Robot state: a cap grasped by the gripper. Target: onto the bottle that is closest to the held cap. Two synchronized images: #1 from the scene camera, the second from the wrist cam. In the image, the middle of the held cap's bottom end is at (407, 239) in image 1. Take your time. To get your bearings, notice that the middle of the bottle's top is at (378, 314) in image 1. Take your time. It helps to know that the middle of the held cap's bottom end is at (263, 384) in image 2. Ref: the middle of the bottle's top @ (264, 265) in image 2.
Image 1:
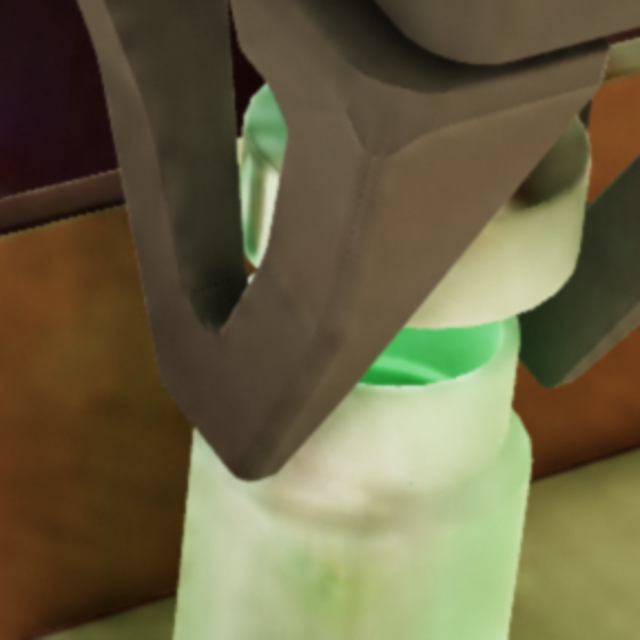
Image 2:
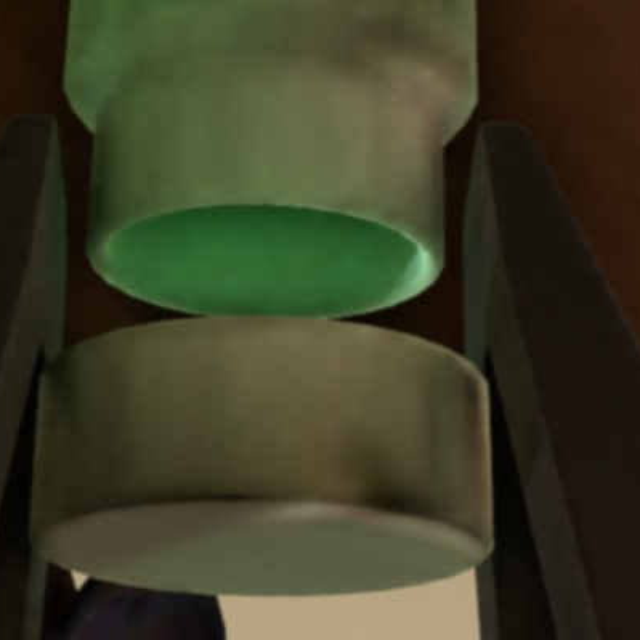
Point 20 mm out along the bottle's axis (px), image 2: (255, 558)
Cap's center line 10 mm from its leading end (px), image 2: (261, 537)
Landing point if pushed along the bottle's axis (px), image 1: (396, 331)

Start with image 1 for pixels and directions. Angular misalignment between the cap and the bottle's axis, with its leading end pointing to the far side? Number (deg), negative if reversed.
0
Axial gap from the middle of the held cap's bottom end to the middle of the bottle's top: 9.3 mm

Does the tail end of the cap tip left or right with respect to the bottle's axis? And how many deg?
Left, 1°
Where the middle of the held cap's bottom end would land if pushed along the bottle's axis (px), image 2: (267, 251)

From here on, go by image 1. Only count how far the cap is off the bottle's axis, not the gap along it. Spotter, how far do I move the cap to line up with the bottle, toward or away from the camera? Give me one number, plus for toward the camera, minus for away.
-2.4 mm

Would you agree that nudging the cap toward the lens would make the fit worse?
Yes
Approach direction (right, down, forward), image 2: [0.03, -0.89, 0.46]

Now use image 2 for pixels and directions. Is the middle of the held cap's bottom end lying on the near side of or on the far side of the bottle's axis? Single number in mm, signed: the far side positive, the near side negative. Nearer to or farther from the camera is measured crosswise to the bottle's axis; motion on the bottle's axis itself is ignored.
-2.9
